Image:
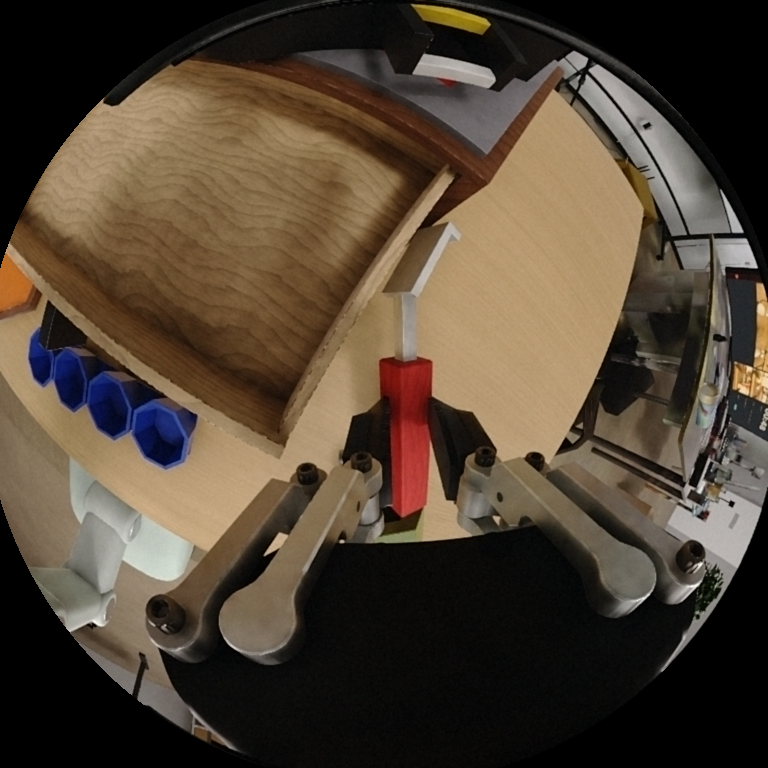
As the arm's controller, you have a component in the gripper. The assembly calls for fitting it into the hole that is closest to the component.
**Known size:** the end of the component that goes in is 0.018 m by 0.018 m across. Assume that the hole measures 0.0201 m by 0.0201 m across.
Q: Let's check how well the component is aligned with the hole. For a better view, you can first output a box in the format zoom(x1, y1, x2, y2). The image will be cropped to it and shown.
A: zoom(280, 370, 480, 570)
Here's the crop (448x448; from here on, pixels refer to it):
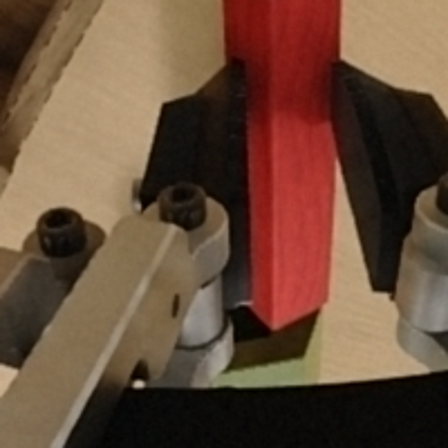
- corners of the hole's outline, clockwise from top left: (198, 301), (267, 290), (287, 333), (210, 346)

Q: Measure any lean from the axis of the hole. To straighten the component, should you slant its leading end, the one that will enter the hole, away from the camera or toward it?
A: toward

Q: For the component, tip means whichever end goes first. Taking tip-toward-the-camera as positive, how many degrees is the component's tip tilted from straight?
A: -5.7 degrees

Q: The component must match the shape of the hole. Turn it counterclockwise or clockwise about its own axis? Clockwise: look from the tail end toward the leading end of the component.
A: clockwise
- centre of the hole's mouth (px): (240, 317)

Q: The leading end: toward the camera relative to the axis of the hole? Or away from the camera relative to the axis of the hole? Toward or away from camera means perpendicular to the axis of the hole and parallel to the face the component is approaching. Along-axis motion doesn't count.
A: toward

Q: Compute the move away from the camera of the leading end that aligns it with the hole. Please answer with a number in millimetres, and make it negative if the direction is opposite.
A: 7.7
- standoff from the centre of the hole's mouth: 11.9 mm

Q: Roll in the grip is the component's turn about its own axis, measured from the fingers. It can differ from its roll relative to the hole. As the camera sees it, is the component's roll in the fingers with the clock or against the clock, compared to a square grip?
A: against the clock

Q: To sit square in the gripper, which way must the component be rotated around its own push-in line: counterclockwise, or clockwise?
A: It must be rotated clockwise, by 31.8 degrees.
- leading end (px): (282, 299)

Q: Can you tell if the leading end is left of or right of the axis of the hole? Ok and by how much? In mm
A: right, 10.8 mm

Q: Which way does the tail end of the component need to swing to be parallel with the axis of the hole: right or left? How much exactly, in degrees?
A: left, 0.5°
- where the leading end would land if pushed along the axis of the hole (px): (282, 334)

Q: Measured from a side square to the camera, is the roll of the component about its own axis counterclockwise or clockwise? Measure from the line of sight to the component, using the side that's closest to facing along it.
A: counterclockwise
